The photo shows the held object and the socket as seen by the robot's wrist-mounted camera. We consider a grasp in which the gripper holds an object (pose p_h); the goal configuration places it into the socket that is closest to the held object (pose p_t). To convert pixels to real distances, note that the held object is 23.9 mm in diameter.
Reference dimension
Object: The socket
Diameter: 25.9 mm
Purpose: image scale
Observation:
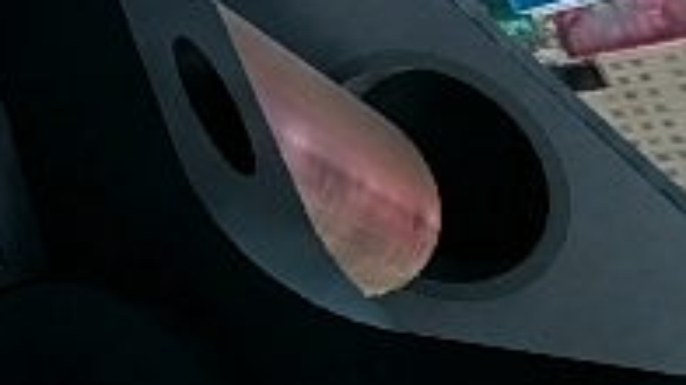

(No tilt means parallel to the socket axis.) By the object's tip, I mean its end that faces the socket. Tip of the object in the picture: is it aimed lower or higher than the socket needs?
lower
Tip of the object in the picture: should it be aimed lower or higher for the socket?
higher
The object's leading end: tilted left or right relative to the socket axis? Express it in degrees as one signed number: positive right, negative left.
5
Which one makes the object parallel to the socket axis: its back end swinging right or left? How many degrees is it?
5° right
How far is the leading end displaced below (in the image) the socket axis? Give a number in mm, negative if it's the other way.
3.1
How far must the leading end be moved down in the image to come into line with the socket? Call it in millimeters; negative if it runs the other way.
-3.1
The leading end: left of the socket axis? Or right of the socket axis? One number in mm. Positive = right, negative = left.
-9.1
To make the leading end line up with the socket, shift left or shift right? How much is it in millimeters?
9.1 mm right
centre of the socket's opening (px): (423, 171)
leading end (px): (339, 196)
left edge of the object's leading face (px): (246, 192)
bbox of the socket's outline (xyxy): [312, 66, 548, 282]
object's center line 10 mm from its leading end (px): (310, 180)
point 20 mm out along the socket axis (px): (395, 180)
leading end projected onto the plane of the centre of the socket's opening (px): (350, 192)
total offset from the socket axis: 9.6 mm
